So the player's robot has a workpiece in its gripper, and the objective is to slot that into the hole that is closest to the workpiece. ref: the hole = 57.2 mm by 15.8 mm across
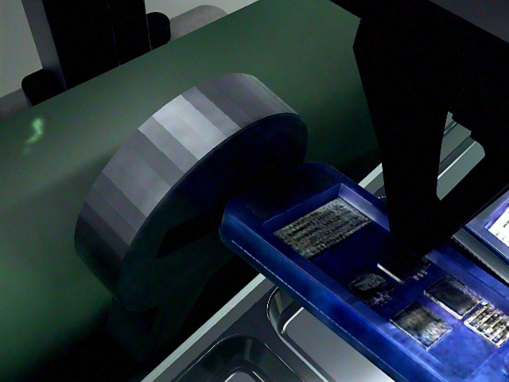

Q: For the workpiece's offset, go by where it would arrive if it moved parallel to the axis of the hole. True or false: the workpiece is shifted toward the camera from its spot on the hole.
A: False
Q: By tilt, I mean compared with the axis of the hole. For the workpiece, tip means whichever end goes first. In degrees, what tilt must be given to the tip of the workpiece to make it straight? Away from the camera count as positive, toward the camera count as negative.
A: -8°
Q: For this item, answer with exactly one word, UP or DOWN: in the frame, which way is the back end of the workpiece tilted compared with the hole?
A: UP
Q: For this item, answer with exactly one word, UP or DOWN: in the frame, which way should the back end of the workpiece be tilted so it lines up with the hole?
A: DOWN
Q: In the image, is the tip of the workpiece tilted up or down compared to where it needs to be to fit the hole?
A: down
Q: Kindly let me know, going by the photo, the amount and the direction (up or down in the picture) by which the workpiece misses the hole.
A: Up, 18 mm
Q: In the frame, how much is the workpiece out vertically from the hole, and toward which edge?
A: 18 mm, toward the top edge
